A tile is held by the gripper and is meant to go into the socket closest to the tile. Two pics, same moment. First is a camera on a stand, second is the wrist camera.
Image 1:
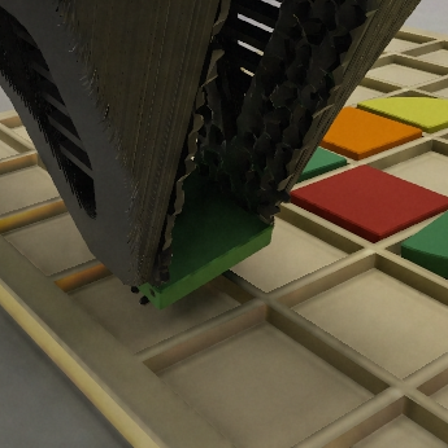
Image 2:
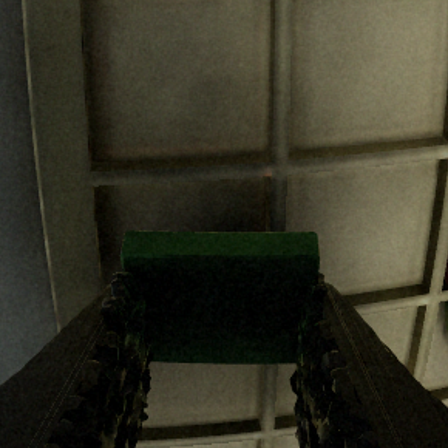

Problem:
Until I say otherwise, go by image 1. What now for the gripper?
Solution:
Tilt the tile's tail end 17.5° away from the camera, pivoting on its leading end. Shift the tile 3.9 mm left and 3.1 mm towards the camera. Then slide it straight in.
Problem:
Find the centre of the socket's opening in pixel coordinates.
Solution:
(151, 289)
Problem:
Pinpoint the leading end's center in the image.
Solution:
(171, 233)
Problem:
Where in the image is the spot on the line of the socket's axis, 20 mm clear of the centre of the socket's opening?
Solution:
(149, 192)
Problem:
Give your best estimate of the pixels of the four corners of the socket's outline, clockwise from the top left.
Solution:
(51, 281), (167, 238), (258, 298), (132, 354)
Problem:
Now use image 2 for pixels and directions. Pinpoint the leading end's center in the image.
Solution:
(223, 291)
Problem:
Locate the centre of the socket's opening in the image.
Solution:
(184, 257)
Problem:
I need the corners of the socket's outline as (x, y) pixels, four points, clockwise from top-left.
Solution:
(89, 184), (272, 175), (268, 318), (104, 328)
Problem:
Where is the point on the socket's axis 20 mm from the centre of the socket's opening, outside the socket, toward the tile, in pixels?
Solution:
(195, 336)
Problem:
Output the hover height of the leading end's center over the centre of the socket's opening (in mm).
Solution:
10.1 mm
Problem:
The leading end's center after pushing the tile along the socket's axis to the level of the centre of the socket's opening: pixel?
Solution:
(215, 254)
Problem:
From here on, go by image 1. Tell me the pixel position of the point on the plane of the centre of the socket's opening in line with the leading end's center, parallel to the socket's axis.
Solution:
(172, 280)
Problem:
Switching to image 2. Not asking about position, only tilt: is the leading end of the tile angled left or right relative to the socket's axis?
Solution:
Right
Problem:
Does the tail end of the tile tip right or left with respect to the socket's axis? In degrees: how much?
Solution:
Left, 10.6°
